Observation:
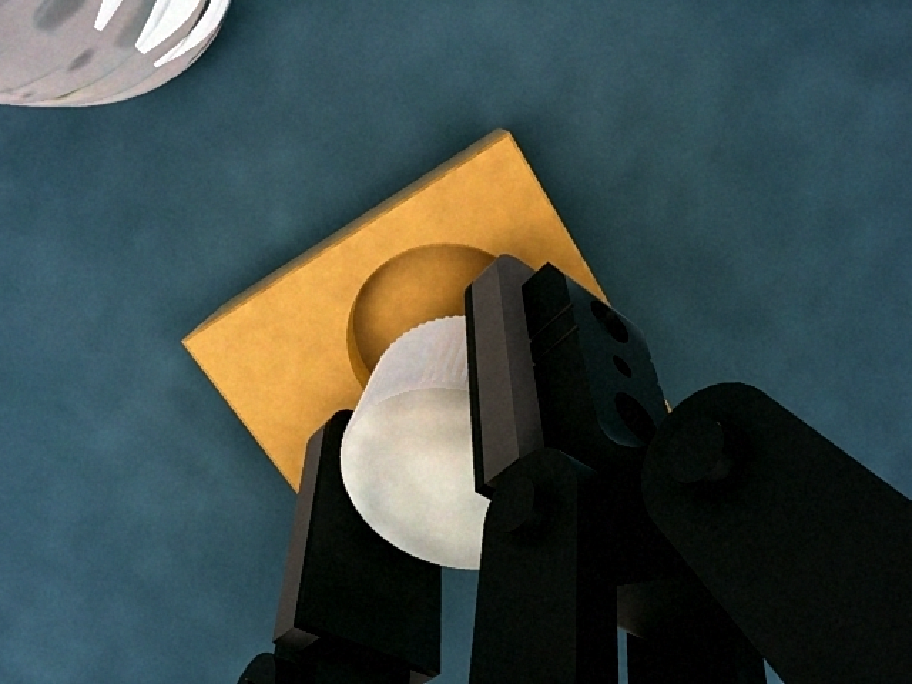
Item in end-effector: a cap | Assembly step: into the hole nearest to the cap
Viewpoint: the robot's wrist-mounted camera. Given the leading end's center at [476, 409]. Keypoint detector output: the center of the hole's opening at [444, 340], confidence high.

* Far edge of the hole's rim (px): [448, 431]
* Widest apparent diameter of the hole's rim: 197 px
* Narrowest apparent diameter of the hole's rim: 187 px
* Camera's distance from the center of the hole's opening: 14.6 cm
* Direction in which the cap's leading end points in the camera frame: [0.19, -0.50, 0.84]
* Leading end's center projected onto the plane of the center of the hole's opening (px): [470, 349]

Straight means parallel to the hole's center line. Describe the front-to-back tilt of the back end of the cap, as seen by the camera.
Leaning away from the camera

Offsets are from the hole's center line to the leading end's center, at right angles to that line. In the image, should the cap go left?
Yes

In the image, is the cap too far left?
No

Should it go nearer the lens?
Yes

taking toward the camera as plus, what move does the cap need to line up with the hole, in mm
+2.0 mm
